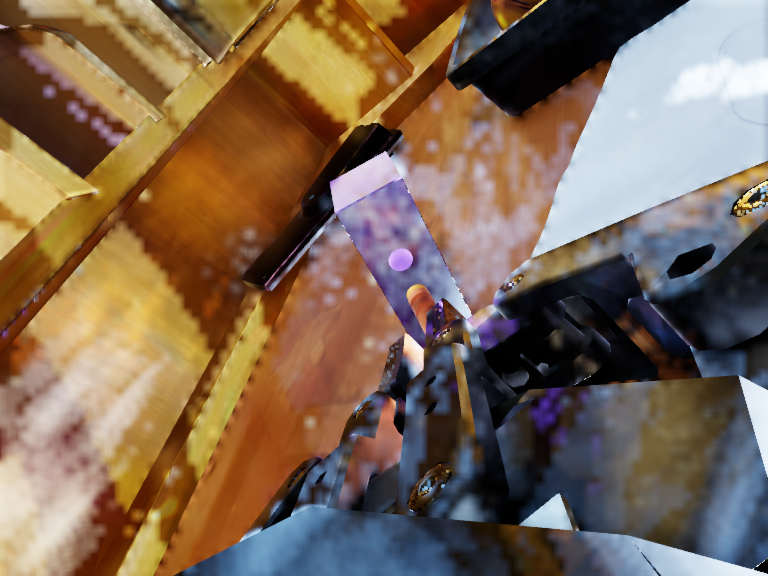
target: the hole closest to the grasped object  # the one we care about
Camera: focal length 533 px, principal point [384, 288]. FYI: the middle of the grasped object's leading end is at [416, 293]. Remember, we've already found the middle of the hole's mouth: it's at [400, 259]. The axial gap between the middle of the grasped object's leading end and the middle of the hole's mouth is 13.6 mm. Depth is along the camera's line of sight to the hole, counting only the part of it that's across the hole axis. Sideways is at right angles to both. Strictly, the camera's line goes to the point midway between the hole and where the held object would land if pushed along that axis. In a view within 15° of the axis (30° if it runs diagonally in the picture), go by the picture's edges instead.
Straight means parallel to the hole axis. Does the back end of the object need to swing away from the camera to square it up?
No

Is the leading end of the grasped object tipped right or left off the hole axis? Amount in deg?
4° left

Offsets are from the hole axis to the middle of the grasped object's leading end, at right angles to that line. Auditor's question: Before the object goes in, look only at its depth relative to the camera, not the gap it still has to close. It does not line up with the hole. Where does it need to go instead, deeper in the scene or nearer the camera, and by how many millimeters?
Nearer the camera, 7.7 mm

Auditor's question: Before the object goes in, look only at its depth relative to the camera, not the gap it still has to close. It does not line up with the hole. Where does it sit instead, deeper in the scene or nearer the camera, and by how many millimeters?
Deeper in the scene, 7.7 mm

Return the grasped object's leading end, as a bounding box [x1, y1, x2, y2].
[406, 283, 427, 302]

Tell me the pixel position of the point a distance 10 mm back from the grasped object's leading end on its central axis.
[425, 308]

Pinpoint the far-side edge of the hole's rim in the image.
[404, 270]

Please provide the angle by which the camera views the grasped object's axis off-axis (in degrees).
37

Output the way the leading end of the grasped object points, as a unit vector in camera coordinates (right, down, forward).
[-0.24, -0.52, 0.82]

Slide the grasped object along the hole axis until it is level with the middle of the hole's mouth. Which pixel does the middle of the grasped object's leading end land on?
[409, 276]
